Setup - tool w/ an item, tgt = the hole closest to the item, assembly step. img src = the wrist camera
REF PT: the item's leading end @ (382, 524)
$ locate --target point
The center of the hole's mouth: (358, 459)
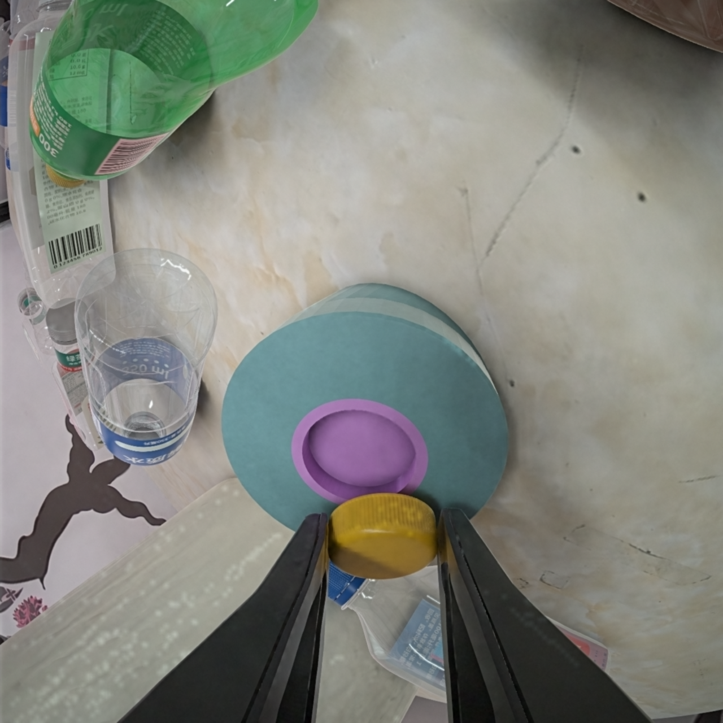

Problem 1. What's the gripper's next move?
Swing the item's tail end 8° left and 8° toward the camera, pivoting on its leading end. Move the item 9.4 mm left and 17.1 mm toward the camera. Then slide it straight in.

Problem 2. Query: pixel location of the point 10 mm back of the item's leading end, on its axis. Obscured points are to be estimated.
(383, 555)

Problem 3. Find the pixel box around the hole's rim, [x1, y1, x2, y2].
[302, 409, 416, 501]

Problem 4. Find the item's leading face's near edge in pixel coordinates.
(390, 492)

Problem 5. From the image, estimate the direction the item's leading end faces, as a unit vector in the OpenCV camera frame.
[0.00, -0.51, 0.86]

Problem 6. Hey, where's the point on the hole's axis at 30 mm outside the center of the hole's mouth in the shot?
(337, 545)

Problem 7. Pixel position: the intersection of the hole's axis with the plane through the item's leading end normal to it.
(354, 474)

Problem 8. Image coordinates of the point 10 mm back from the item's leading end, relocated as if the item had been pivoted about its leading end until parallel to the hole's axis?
(378, 551)

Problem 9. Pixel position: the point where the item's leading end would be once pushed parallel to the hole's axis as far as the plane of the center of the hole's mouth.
(383, 509)
